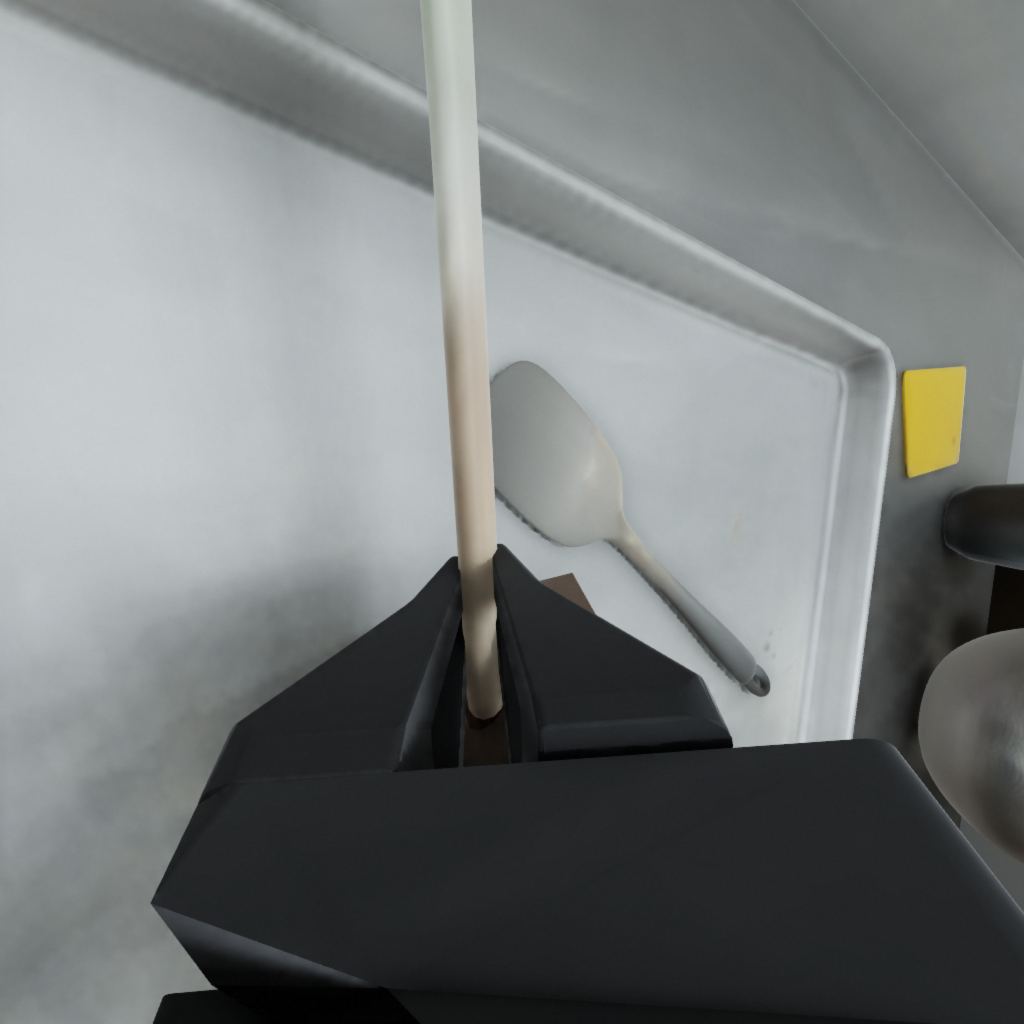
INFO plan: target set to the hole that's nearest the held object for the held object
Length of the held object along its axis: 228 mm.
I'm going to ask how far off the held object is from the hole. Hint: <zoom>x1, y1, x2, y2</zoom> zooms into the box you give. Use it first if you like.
<zoom>80, 320, 580, 820</zoom>
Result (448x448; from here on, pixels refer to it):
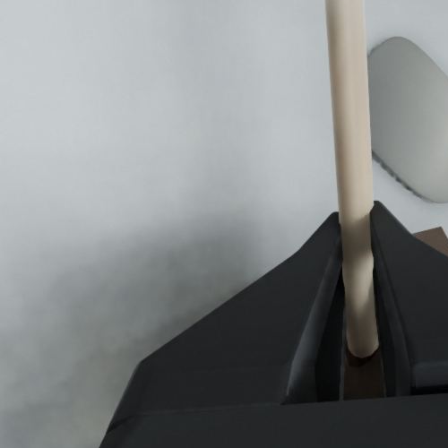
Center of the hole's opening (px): (362, 336)
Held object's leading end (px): (364, 343)
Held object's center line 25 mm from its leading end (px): (359, 259)
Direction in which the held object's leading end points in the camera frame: [0.04, 0.97, 0.25]
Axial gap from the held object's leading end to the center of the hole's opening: 1.0 mm
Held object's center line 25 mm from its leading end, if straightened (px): (341, 262)
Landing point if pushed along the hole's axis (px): (364, 346)
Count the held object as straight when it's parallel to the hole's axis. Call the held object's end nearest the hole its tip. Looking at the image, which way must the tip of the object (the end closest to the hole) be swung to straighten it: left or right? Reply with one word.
right
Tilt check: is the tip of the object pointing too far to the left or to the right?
left
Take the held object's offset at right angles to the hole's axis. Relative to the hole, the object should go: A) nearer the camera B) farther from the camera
B
